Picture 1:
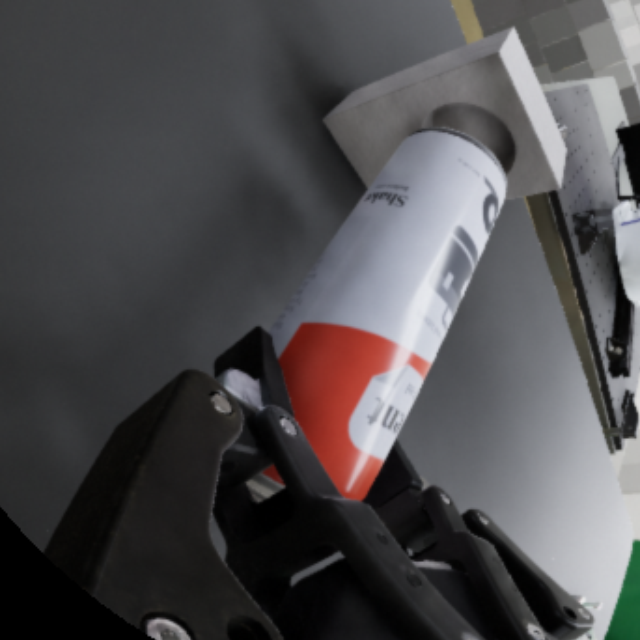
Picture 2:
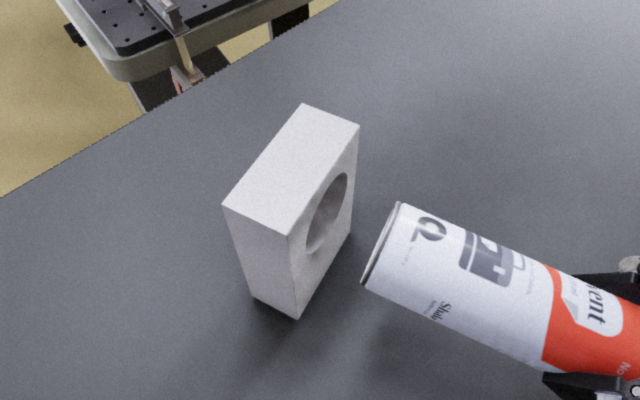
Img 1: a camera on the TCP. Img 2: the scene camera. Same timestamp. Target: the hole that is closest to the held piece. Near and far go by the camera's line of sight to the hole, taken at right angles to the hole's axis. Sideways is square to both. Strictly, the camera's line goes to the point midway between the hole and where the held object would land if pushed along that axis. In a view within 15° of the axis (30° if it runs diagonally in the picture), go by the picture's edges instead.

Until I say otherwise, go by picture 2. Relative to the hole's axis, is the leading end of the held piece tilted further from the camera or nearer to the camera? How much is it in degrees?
8° nearer
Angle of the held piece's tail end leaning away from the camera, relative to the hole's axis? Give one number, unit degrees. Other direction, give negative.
8
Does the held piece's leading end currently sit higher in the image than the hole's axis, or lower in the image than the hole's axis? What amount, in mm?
3.1 mm lower
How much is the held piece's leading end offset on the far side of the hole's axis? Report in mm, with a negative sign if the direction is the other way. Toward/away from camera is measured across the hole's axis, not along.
-12.0
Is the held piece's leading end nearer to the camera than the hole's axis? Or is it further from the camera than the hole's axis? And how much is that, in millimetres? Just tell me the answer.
12.0 mm nearer
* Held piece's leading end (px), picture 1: [452, 171]
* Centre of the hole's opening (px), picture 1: [466, 147]
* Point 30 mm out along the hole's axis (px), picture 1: [449, 181]
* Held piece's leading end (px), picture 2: [378, 242]
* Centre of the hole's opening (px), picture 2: [327, 213]
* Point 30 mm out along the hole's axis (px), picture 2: [372, 233]
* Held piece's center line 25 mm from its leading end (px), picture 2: [419, 261]
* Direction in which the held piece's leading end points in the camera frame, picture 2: [-0.90, -0.41, 0.13]
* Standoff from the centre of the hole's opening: 36.4 mm
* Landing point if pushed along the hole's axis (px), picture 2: [320, 216]
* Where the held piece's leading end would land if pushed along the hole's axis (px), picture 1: [474, 129]
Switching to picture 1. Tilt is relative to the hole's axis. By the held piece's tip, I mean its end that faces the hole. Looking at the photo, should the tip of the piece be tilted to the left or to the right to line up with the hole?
To the left.
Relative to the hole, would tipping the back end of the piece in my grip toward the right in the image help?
Yes
